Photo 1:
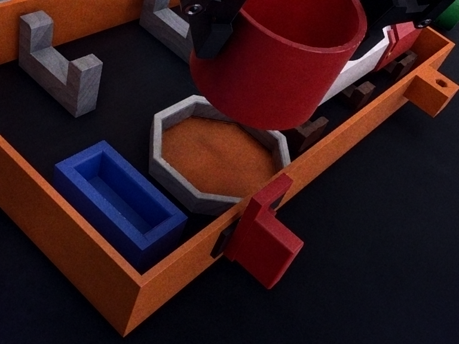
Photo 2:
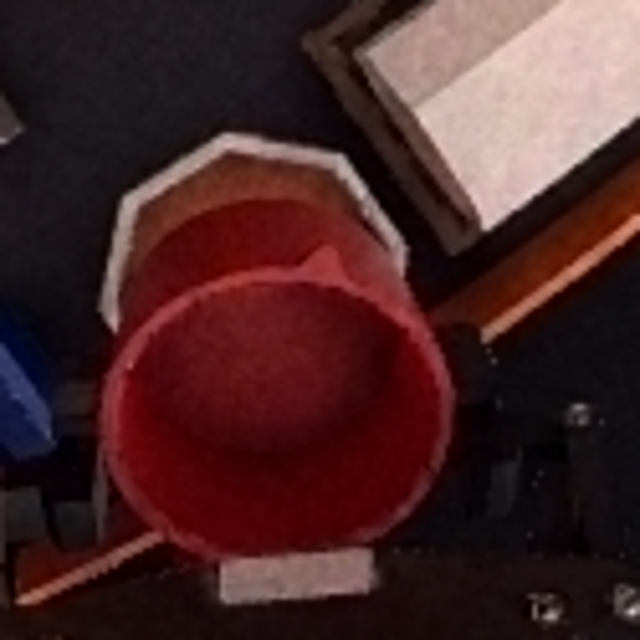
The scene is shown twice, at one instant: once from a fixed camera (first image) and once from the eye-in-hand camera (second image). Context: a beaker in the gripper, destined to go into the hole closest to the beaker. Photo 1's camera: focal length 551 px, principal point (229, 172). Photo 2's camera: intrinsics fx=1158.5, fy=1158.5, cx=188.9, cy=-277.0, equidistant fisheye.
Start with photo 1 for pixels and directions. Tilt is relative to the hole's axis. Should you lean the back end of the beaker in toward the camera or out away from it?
away
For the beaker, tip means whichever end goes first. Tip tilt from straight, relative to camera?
6° away from the camera.
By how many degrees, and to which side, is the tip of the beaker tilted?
3° to the left
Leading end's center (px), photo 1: (254, 77)
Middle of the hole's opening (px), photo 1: (224, 146)
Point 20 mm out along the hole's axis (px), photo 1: (237, 115)
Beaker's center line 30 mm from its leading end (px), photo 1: (283, 21)
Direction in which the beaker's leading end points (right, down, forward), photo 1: [-0.32, 0.56, 0.76]
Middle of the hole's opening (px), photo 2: (254, 283)
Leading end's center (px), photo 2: (266, 332)
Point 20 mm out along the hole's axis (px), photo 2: (257, 304)
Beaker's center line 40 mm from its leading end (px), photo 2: (277, 422)
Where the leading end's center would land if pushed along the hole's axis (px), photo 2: (257, 285)
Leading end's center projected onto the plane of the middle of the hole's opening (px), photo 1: (226, 146)
